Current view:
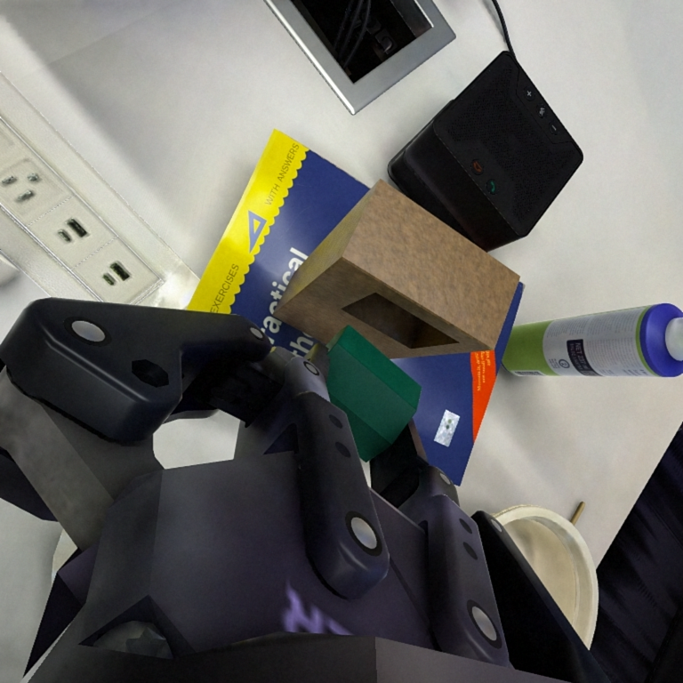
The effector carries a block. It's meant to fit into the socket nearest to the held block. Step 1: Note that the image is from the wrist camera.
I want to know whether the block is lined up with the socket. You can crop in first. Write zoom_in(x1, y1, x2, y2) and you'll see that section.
zoom_in(310, 270, 520, 480)
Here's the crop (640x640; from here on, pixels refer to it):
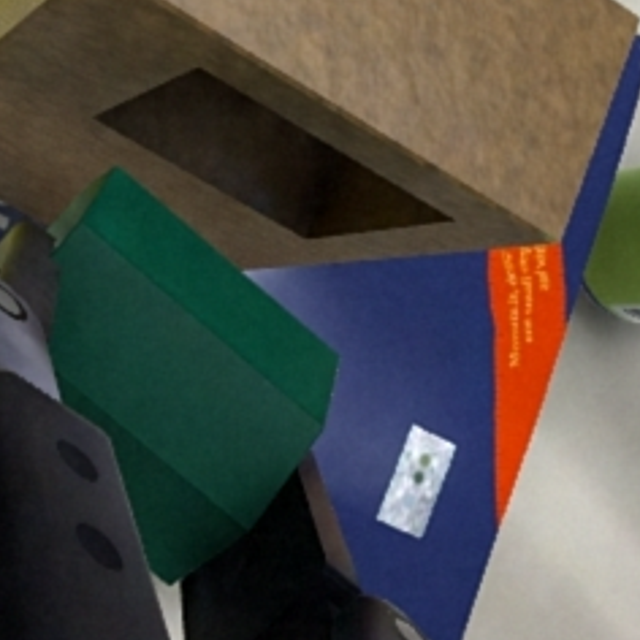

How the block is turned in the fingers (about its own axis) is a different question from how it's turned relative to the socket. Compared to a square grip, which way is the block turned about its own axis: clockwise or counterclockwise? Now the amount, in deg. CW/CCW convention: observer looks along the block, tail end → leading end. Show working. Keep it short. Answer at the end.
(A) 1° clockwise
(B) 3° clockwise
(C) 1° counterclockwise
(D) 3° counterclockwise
Across its leading end, its midline runs from [104, 171] to [320, 356]
Square in the fingers, that would run from [106, 170] to [317, 356]
So it's rolled about 3° counterclockwise
Answer: D

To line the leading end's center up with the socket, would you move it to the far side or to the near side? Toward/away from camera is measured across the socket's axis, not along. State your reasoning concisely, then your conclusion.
Leading end at [213, 265], socket at [260, 165]
Gap along the axis ≈ 17.2 mm
Pushed straight in, it lands at [260, 156]
Its miss has a component of 8.2 px to the near side
Scale that way ≈ 2.25 px/mm
Offset = 8.2 / 2.25 = 3.6 mm
Answer: far side

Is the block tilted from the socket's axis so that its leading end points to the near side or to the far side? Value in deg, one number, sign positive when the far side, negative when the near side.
0

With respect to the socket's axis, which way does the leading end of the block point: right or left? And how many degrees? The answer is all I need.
right, 14°

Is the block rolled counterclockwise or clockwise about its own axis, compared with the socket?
counterclockwise

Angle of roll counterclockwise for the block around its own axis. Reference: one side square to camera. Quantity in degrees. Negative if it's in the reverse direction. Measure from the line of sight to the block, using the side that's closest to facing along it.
-11

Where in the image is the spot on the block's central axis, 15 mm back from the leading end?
[147, 349]

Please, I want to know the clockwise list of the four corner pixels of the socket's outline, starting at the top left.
[90, 117], [198, 66], [456, 221], [306, 239]

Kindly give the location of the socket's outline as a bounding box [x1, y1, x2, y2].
[90, 66, 456, 239]

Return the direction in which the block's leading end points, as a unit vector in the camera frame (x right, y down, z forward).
[0.62, -0.76, 0.20]

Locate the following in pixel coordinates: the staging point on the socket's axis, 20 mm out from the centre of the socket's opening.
[206, 289]

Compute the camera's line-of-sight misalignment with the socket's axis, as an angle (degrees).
71°

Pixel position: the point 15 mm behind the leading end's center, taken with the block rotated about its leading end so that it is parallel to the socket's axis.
[171, 363]
